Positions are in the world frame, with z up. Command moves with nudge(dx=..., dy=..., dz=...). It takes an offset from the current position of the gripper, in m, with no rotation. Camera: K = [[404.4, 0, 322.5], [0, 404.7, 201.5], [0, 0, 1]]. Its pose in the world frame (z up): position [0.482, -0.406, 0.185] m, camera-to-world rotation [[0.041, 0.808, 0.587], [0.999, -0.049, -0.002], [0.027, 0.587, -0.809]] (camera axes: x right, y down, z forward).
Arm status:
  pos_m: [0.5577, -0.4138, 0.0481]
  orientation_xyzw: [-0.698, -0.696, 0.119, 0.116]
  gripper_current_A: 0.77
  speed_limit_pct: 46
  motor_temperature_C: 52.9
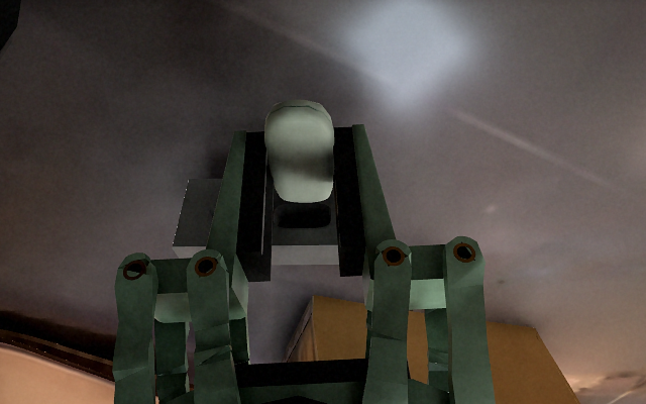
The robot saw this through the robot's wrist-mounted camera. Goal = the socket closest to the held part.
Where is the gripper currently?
[0.5577, -0.4138, 0.0481]
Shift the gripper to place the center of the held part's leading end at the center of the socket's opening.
nudge(dx=0.0077, dy=-0.0020, dz=0.0020)
